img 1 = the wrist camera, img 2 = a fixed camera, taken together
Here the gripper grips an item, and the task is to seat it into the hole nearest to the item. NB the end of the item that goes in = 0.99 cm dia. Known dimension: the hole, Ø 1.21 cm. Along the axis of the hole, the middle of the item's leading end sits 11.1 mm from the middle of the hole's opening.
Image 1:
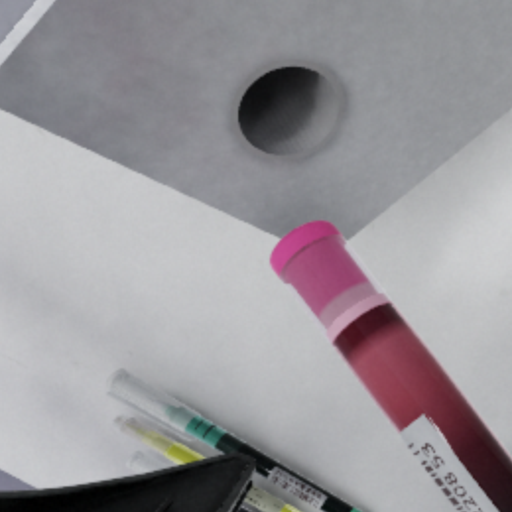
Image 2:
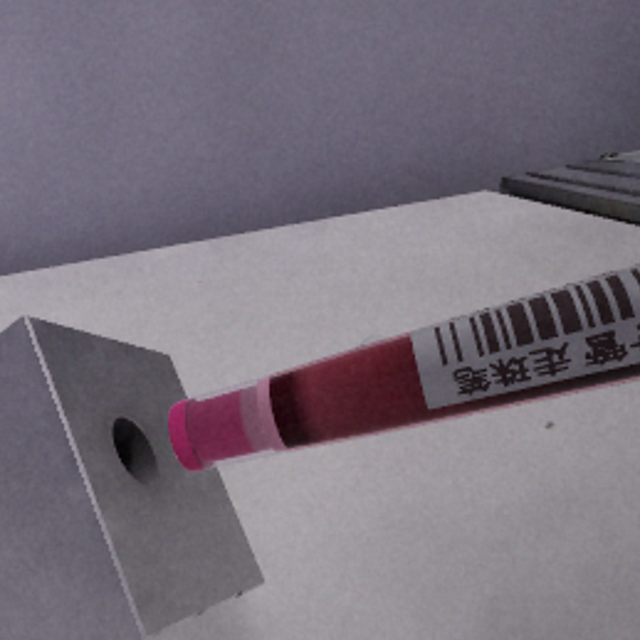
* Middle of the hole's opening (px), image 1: [290, 114]
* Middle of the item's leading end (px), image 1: [300, 243]
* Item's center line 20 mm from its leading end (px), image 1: [397, 368]
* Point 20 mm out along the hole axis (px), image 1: [372, 253]
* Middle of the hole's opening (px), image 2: [135, 451]
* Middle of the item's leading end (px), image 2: [181, 438]
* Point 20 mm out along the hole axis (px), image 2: [255, 391]
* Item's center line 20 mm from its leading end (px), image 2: [348, 396]
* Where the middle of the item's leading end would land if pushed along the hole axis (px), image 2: [115, 470]
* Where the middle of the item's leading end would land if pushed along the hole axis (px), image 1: [259, 172]
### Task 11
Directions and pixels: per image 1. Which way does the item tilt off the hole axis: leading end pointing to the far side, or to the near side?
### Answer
Near side
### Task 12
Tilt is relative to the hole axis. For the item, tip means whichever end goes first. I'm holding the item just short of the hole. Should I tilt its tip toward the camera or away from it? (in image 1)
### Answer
Away from the camera.
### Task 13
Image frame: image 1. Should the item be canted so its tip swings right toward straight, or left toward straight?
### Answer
Right
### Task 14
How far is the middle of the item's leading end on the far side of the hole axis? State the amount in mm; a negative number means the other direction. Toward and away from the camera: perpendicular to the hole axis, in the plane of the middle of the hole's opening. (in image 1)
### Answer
+6.0
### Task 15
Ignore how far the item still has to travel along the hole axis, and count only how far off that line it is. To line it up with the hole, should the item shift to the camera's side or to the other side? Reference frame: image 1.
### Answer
the camera's side
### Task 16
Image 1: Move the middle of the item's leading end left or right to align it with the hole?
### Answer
Right
